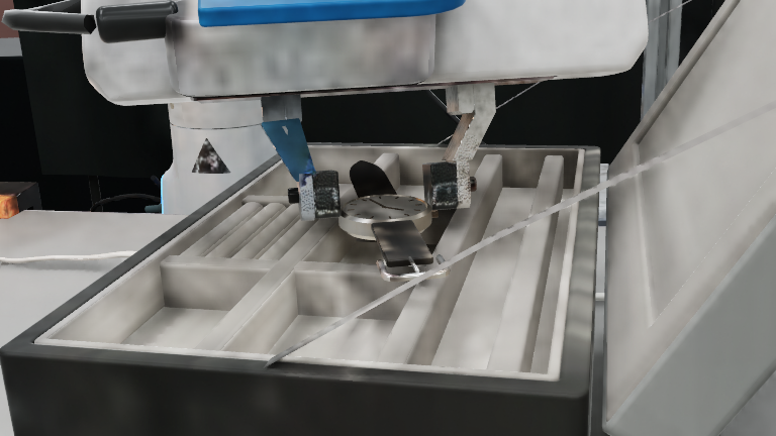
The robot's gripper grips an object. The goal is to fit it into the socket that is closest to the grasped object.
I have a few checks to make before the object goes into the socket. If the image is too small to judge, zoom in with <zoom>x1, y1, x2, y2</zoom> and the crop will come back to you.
<zoom>250, 50, 560, 360</zoom>
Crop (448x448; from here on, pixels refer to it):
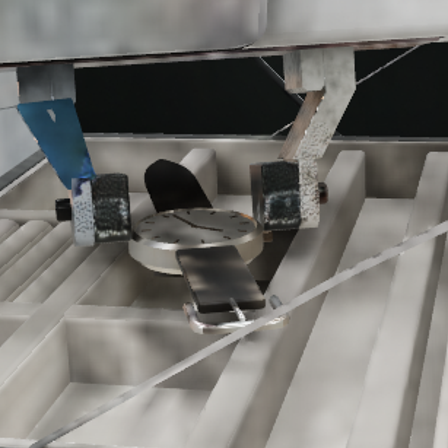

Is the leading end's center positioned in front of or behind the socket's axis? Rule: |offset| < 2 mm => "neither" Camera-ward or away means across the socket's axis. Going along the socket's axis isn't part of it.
In front

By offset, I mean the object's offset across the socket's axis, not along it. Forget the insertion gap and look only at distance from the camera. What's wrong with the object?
Too close to the camera.
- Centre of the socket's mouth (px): (196, 261)
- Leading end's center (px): (196, 255)
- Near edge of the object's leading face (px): (197, 276)
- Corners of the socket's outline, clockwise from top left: (150, 220), (300, 224), (254, 311), (74, 303)
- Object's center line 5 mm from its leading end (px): (195, 236)
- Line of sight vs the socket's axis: 71.3°
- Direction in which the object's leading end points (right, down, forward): [0.03, 0.95, 0.31]
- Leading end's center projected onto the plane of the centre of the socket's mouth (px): (196, 265)
